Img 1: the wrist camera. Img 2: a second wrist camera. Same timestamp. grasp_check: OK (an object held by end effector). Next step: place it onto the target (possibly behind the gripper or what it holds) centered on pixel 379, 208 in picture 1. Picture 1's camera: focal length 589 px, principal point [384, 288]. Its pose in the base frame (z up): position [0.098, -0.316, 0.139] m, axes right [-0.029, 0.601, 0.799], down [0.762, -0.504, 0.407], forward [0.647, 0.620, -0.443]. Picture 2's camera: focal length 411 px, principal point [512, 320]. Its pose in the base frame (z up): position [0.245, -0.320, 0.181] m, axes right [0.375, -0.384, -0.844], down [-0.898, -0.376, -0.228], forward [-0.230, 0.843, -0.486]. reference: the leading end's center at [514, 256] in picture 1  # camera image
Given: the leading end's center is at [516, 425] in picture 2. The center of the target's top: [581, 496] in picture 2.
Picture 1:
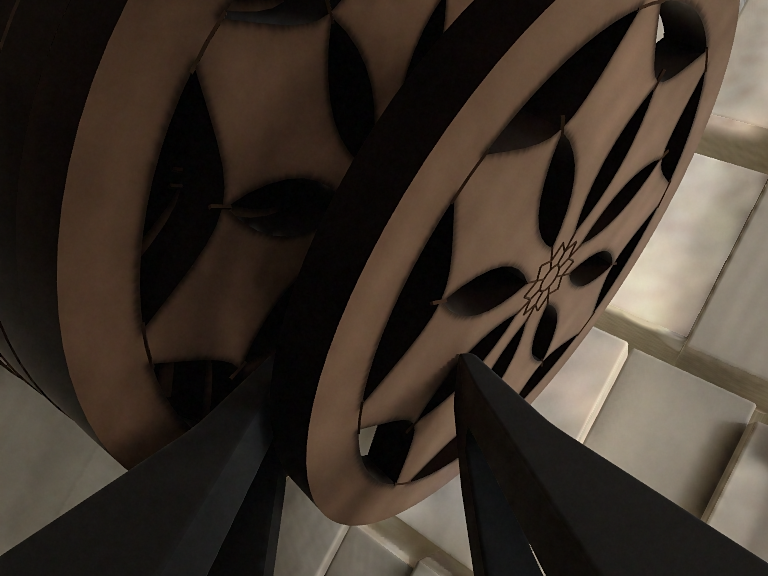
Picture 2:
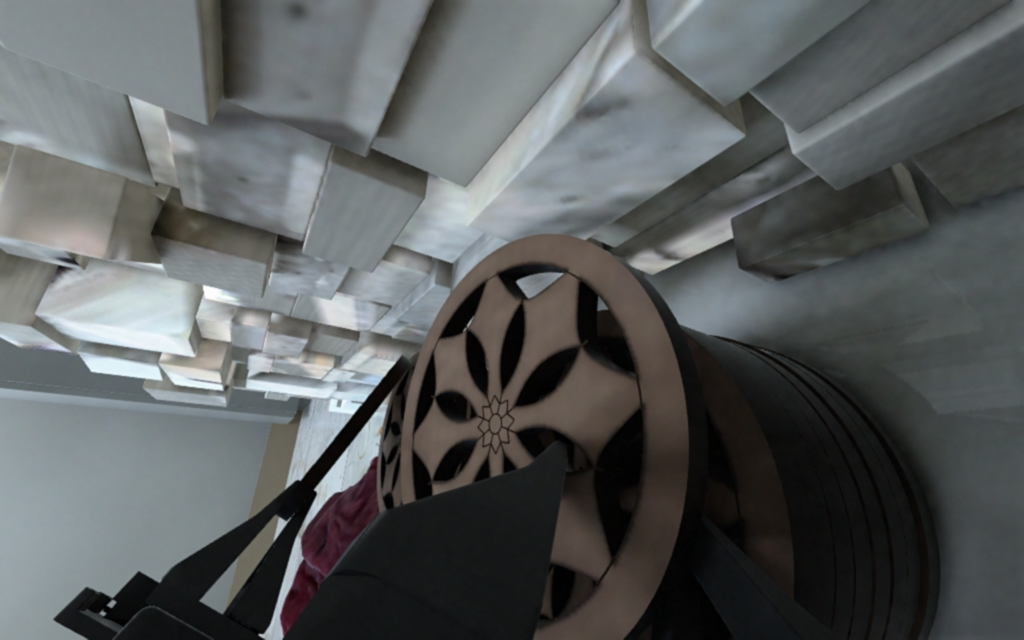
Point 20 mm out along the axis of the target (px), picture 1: [461, 244]
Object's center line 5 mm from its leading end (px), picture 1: [532, 267]
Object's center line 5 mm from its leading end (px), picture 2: [505, 424]
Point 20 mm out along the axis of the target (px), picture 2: [534, 495]
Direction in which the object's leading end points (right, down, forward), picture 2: [0.75, 0.23, 0.62]
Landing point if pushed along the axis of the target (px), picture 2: [568, 432]
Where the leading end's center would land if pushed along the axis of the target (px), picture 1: [427, 219]

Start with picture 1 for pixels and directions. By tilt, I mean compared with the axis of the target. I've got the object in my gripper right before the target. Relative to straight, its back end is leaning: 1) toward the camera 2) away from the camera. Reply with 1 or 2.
1

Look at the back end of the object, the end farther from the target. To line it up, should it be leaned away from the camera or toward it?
Away

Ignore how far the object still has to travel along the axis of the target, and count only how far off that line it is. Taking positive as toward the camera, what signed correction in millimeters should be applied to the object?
+23.4 mm

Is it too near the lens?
No

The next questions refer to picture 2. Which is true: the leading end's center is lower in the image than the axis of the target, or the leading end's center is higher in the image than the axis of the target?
Higher

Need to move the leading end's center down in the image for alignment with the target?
Yes
